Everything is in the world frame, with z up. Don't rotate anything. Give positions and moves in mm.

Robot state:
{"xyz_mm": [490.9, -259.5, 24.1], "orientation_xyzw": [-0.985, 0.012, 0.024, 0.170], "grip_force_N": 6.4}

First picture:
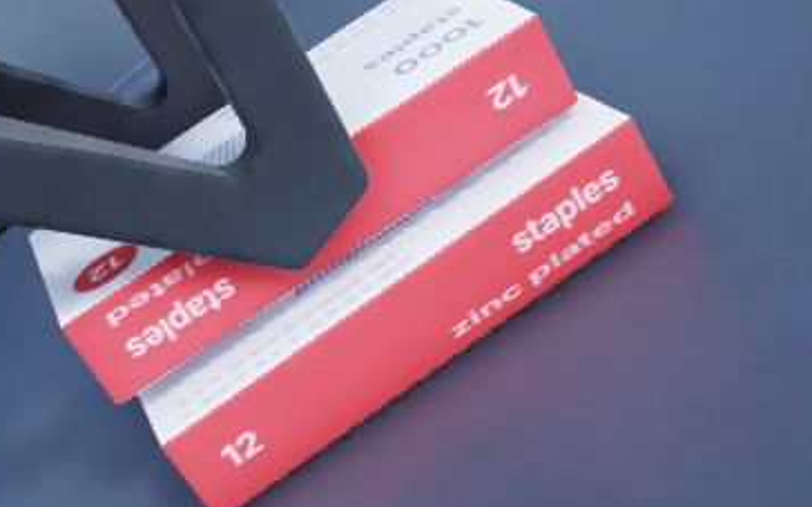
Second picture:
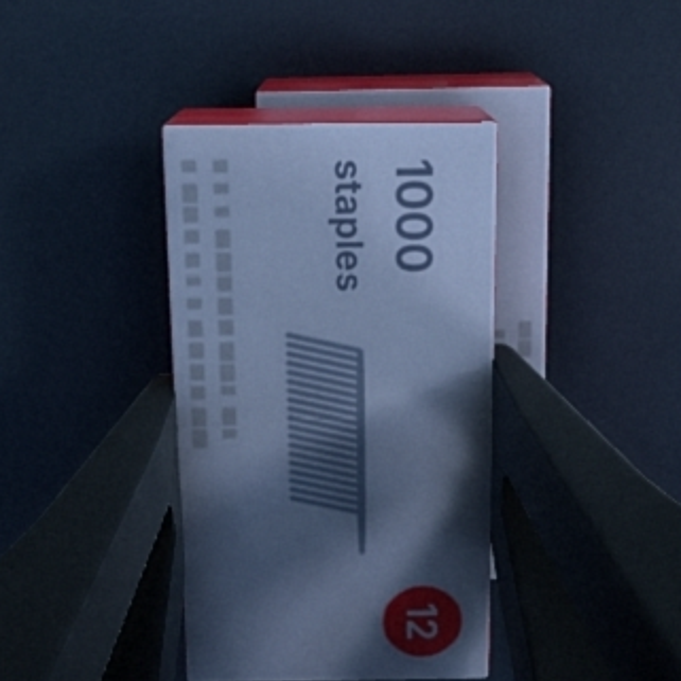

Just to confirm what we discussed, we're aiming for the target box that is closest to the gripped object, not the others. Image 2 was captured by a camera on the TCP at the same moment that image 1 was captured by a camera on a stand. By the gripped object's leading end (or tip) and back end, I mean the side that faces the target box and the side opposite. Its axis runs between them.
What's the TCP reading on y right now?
-259.5
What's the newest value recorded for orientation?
[-0.985, 0.012, 0.024, 0.170]
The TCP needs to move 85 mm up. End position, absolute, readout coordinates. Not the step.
[490.9, -259.5, 109.1]
